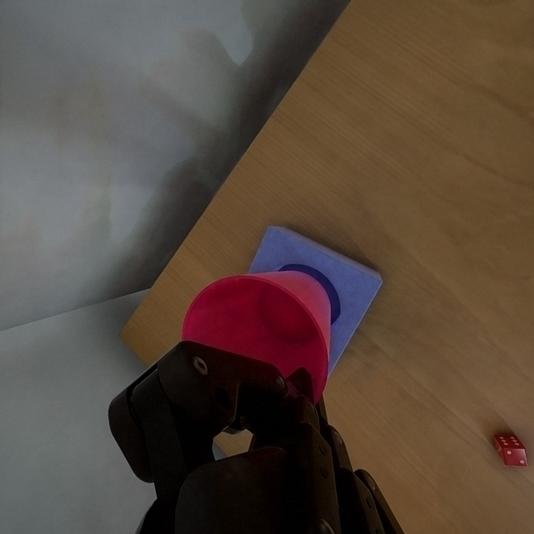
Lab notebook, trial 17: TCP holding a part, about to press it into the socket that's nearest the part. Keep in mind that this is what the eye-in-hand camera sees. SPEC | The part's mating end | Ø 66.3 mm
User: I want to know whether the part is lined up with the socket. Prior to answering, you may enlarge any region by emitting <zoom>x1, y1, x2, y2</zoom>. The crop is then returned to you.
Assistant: <zoom>220, 230, 370, 380</zoom>
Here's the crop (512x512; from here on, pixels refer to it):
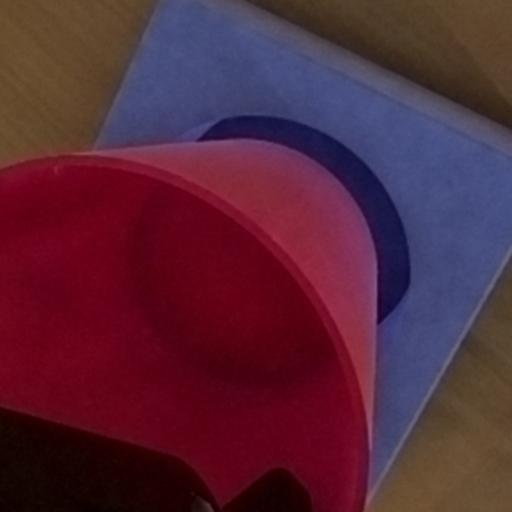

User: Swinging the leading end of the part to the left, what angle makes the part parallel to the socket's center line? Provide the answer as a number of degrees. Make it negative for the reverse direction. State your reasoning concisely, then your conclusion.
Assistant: Leading end at [249, 264]
50 mm back along its center line: [174, 339]
If it were straight, that would be at [184, 333]
The difference has a component of 10.9 px to the left
At about 5.5 px/mm, that's 10.9 / 5.5 = 2.0 mm
Its rear end leans asin(2.0 / 50) = 2° that way, so its leading end points to the right
Final answer: +2

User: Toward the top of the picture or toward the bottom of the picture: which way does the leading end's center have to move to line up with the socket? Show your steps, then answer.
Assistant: Leading end at [249, 264], socket at [257, 263]
Gap along the axis ≈ 4.0 mm
Pushed straight in, it lands at [253, 259]
Its miss has a component of 3.5 px toward the top of the picture
Scale that way ≈ 4.33 px/mm
Offset = 3.5 / 4.33 = 0.8 mm
Final answer: Down

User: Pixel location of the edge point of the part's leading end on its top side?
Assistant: [249, 138]

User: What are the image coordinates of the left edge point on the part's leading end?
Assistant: [130, 253]

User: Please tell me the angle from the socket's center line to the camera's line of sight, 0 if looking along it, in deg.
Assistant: 19°

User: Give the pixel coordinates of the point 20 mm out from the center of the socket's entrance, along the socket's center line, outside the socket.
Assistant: [236, 287]

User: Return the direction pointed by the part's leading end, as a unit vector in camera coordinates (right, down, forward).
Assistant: [0.35, -0.14, 0.93]

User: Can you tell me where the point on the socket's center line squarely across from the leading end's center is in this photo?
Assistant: [253, 268]
